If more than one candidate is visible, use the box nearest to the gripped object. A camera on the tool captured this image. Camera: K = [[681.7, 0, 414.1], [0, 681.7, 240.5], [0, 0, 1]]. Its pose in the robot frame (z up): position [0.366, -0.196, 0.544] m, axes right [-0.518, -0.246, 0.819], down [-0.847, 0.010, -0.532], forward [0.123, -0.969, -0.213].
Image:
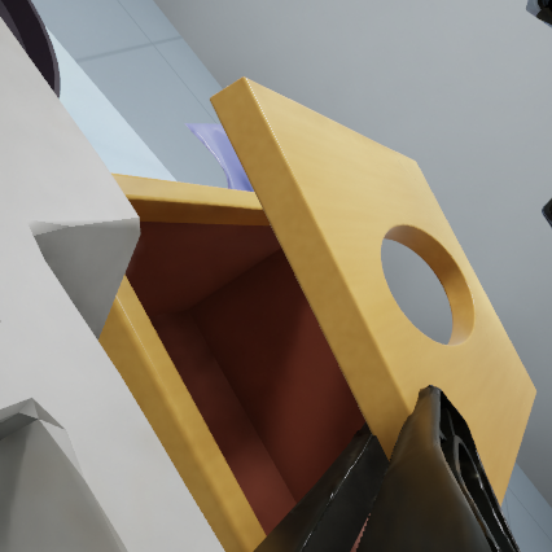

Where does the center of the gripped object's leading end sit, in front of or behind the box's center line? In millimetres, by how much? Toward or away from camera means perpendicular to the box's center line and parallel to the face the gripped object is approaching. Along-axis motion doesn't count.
0 mm
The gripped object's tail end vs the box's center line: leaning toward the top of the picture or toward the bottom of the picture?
down
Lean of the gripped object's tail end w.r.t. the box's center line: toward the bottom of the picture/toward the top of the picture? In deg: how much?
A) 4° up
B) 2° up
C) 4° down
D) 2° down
C
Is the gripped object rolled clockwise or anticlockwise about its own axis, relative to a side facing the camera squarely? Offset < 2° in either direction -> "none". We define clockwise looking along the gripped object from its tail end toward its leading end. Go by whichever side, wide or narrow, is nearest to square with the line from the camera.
clockwise
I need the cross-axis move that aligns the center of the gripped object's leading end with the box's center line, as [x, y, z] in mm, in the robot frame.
[-0.3, 0.0, 0.0]
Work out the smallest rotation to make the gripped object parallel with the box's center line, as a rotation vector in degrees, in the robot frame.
[-1, 4, 0]
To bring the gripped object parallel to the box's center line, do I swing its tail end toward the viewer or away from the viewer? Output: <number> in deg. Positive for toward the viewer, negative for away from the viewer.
0
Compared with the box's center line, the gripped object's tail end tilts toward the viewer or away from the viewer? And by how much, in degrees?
0°
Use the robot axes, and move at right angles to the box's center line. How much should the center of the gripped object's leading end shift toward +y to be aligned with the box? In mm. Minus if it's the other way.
0
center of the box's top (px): (330, 350)
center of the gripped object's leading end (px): (410, 298)
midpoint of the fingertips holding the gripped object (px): (417, 421)
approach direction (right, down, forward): [-0.82, 0.53, 0.21]
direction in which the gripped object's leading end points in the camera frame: [-0.86, 0.47, 0.21]
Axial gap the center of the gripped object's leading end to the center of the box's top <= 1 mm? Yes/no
no
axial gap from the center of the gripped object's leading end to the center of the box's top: 30 mm
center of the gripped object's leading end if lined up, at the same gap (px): (411, 299)
